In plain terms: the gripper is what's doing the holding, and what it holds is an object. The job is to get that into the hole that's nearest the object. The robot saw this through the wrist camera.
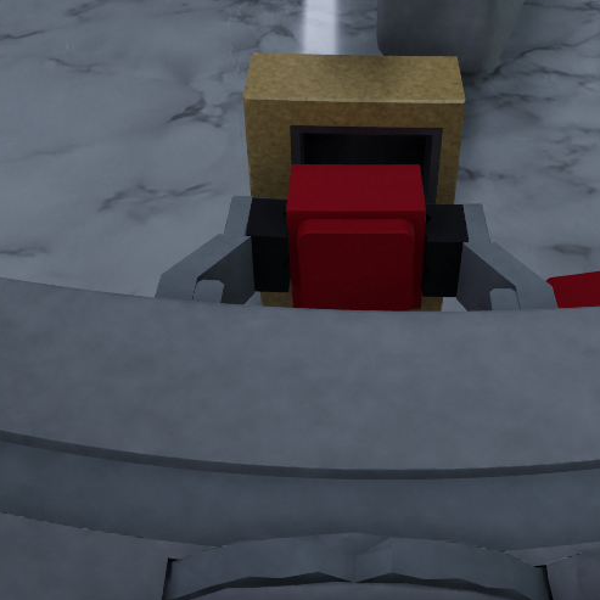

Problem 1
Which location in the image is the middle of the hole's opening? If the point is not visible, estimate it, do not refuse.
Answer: [365, 184]
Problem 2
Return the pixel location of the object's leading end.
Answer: [356, 214]
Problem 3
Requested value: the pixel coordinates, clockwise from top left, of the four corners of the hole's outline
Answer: [299, 132], [432, 134], [424, 229], [303, 227]
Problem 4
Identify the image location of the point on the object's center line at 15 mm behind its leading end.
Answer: [356, 251]
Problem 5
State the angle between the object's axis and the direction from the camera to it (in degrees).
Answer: 37
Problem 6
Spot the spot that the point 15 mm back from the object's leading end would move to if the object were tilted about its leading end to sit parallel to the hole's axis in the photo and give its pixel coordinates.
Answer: [356, 256]
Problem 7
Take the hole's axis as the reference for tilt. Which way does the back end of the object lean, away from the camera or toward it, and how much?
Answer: Toward the camera, 6 degrees.
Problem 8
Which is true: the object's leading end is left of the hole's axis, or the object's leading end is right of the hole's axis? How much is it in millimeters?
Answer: 2 mm left
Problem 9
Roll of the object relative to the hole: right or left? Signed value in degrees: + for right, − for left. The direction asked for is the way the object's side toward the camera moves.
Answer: -1
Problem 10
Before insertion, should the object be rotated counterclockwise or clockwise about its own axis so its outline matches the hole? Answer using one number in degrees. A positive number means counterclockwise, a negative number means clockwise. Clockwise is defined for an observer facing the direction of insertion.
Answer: -1
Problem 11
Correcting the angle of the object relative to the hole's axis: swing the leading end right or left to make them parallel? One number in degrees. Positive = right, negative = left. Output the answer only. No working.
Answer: 0
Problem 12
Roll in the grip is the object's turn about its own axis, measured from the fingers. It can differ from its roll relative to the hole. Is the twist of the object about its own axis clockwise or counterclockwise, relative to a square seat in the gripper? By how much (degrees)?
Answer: 2° counterclockwise
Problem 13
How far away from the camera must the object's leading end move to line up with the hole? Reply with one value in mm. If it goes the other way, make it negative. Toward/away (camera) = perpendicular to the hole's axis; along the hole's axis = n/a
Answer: 0
